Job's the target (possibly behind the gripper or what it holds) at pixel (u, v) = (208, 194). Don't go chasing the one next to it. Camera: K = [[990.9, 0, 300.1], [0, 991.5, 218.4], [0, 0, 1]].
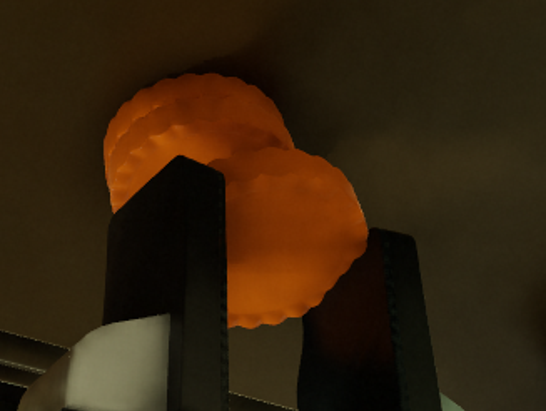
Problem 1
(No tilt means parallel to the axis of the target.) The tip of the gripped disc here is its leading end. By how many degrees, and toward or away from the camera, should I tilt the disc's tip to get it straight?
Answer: 2 degrees, toward the camera.
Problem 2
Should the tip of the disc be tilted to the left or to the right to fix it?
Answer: The tip should be tilted to the right.
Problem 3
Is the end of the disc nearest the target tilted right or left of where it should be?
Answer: left
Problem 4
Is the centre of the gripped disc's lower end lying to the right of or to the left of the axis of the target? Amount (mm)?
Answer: Right, 6.3 mm
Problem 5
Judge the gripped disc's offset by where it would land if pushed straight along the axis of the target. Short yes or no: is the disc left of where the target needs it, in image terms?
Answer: No
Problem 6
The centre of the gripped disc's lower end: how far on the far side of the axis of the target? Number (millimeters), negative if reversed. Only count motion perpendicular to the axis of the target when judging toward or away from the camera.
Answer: -5.9
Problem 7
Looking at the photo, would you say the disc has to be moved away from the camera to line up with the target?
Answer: Yes
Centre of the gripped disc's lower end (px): (255, 227)
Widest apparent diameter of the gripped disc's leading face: 210 px
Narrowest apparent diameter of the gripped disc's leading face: 147 px
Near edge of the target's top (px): (191, 123)
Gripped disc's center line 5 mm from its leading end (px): (262, 250)
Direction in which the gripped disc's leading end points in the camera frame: [-0.22, -0.68, 0.70]
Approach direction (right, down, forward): [-0.19, -0.71, 0.67]
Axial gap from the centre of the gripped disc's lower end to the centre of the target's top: 14.7 mm
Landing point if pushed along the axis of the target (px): (240, 162)
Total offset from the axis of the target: 8.6 mm
